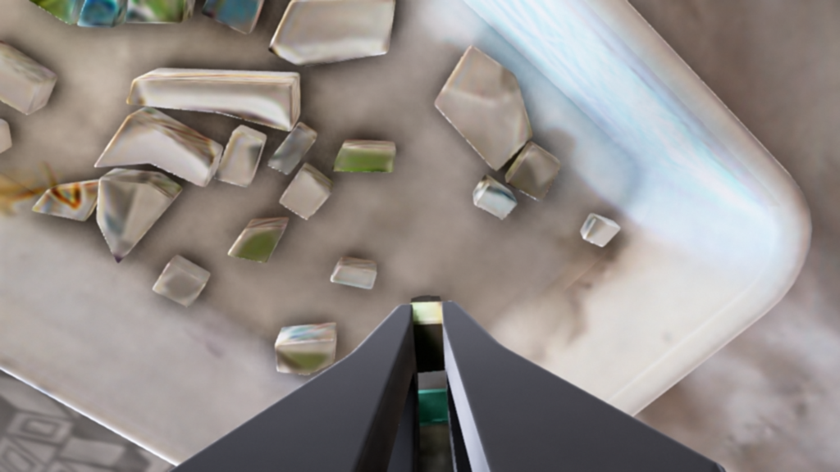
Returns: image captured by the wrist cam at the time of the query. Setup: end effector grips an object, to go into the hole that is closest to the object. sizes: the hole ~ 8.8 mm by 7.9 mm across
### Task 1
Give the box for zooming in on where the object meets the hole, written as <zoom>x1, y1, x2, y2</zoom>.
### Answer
<zoom>310, 270, 510, 470</zoom>
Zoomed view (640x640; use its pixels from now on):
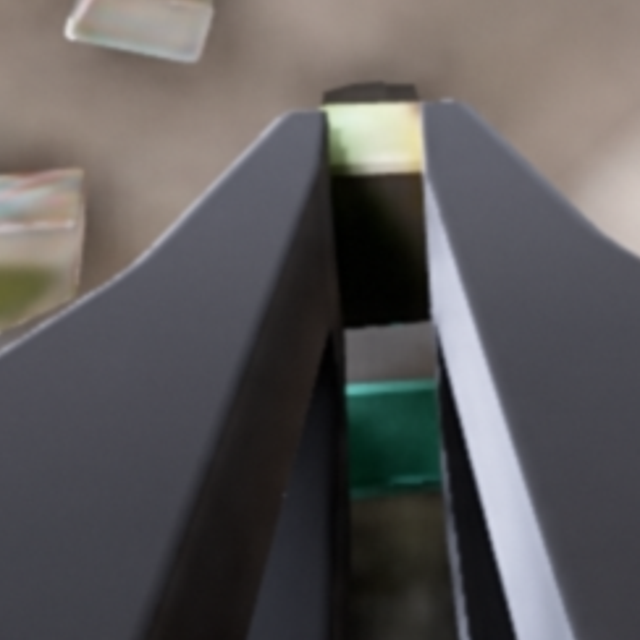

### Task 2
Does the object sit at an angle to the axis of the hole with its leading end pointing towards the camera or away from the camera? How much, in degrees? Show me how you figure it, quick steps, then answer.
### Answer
Leading end at x=385, y=293
10 mm back along its center line: x=375, y=167
If it were straight, that would be at x=373, y=168
The difference has a component of 1.5 px away from the camera
At about 9.09 px/mm, that's 1.5 / 9.09 = 0.2 mm
Its tail end leans asin(0.2 / 10) = 1° that way, so its leading end points towards the camera
Answer: 1° towards

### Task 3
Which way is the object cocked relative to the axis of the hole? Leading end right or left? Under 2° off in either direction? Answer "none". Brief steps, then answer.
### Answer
Leading end at x=385, y=293
10 mm back along its center line: x=375, y=167
If it were straight, that would be at x=373, y=168
The difference has a component of 2.6 px right
At about 15.75 px/mm, that's 2.6 / 15.75 = 0.2 mm
Its tail end leans asin(0.2 / 10) = 1° that way, so its leading end points left
Answer: none

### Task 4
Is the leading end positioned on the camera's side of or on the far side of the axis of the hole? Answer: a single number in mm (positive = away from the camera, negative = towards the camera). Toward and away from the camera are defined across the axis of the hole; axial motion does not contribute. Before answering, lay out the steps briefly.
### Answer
Leading end at x=385, y=293, hole at x=392, y=436
Gap along the axis ≈ 8.7 mm
Pushed straight in, it lands at x=395, y=394
Its miss has a component of 41.2 px away from the camera
Scale that way ≈ 10.37 px/mm
Offset = 41.2 / 10.37 = 4.0 mm
Answer: 4.0

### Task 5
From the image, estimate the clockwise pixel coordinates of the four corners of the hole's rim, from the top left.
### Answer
x=331, y=395, x=446, y=386, x=456, y=480, x=333, y=490

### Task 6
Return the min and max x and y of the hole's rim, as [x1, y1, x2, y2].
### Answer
[331, 386, 456, 490]

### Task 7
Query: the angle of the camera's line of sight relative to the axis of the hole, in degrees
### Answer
47

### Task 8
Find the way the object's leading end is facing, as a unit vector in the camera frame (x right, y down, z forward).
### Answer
[0.07, 0.90, 0.43]

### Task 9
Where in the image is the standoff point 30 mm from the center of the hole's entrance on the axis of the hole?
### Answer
x=353, y=50

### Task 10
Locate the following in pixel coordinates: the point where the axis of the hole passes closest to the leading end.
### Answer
x=381, y=333
